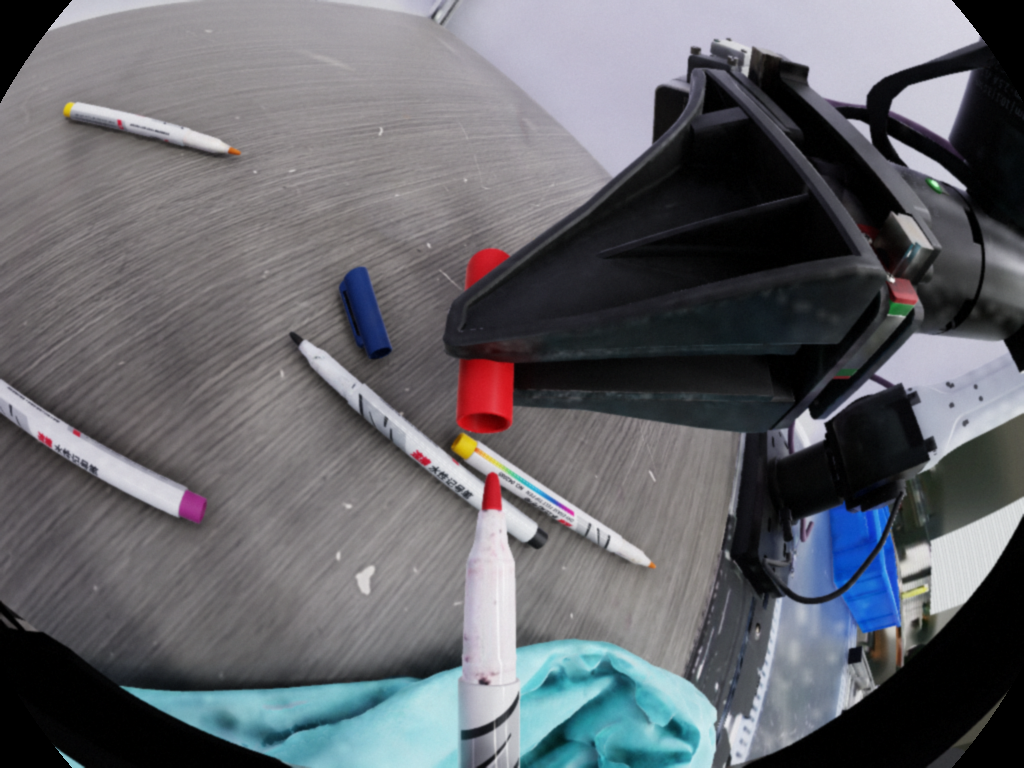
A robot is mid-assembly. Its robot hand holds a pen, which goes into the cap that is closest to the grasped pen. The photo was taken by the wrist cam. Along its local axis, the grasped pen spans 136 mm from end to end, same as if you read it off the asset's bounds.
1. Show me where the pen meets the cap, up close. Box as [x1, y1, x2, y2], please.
[320, 360, 630, 670]
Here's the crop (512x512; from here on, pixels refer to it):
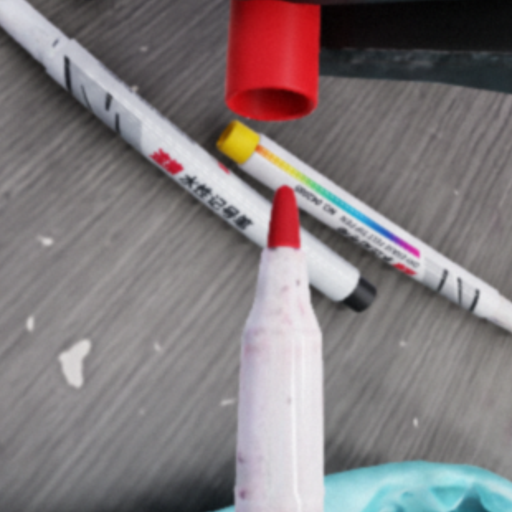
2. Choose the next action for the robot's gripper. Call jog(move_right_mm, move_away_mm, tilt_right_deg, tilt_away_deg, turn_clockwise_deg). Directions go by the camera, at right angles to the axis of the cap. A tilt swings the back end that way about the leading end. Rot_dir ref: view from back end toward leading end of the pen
jog(-1.9, 2.1, 0, 0, 0)
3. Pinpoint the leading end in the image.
(285, 185)
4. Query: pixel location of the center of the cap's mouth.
(270, 105)
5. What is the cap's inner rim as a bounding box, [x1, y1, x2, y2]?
[231, 89, 310, 119]
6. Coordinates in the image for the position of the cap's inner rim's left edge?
(231, 103)
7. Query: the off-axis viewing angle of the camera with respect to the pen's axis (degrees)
74
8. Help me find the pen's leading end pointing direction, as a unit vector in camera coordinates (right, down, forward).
[0.01, -0.88, 0.48]
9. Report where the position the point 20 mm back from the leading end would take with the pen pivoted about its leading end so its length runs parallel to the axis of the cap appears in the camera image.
(281, 374)
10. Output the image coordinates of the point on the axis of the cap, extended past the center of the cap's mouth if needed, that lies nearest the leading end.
(267, 190)
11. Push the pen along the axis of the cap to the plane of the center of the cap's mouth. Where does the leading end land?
(287, 98)
